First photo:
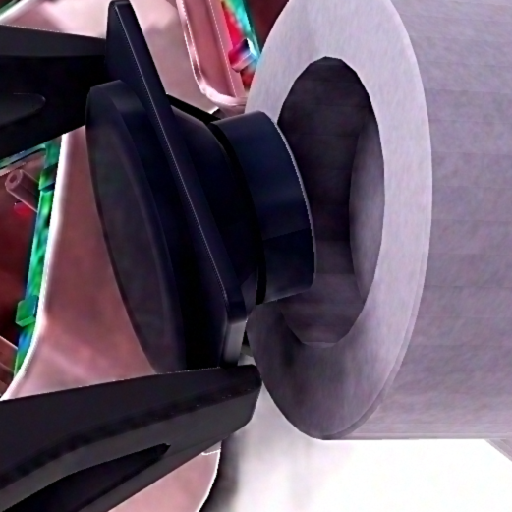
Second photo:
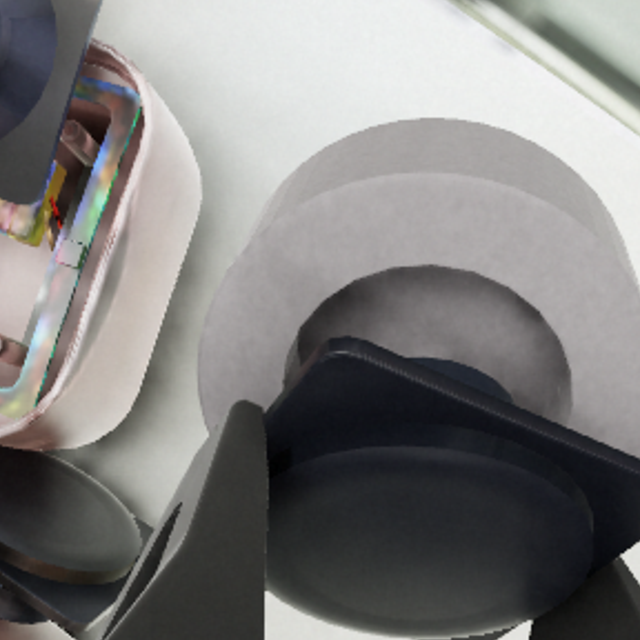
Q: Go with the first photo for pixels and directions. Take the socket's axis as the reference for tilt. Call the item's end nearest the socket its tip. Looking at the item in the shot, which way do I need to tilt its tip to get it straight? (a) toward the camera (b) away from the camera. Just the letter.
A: b

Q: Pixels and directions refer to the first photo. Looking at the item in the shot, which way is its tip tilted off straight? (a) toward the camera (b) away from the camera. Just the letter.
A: a

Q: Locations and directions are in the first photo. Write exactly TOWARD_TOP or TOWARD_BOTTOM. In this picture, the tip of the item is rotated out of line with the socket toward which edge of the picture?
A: TOWARD_TOP
